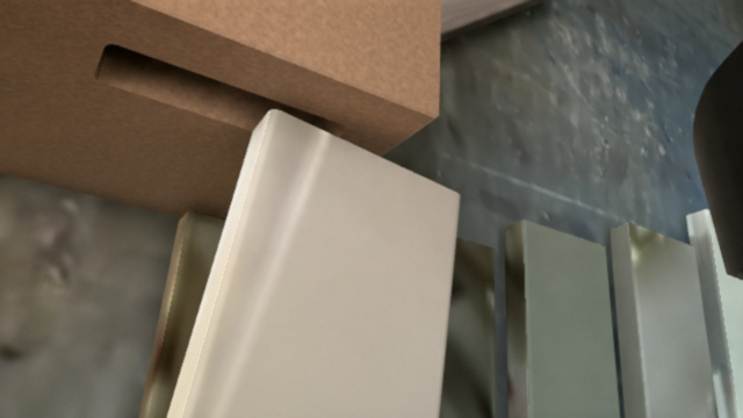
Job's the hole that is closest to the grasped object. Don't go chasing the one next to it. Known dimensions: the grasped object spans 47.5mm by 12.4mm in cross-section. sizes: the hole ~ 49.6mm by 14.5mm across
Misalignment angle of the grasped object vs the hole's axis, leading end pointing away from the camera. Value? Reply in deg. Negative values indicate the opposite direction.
6
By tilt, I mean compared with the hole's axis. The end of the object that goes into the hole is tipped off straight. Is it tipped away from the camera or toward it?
away
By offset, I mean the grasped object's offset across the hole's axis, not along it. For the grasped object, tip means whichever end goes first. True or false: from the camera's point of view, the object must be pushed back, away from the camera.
False
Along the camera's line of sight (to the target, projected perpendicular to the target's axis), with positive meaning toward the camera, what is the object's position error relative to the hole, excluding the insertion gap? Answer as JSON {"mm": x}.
{"mm": -9}
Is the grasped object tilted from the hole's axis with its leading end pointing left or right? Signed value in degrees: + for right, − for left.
6
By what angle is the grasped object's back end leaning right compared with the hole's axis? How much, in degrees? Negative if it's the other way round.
-6
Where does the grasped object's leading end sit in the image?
(360, 165)
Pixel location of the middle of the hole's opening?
(227, 104)
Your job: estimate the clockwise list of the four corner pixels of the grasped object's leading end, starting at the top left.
(272, 105), (464, 194), (432, 214), (250, 133)
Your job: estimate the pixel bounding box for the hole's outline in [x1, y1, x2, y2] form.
[92, 41, 350, 153]
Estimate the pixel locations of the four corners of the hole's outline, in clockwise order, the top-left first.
(106, 41), (350, 127), (319, 153), (92, 79)
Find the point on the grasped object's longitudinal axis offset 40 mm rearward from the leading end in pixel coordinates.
(326, 340)
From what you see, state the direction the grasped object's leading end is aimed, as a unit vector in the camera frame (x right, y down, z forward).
[0.15, -0.86, 0.49]
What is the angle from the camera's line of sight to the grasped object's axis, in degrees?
57 degrees
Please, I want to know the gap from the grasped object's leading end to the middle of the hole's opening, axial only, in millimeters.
5 mm
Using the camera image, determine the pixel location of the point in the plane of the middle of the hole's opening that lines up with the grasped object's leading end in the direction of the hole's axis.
(361, 143)
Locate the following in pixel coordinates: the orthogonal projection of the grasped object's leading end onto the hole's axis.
(223, 127)
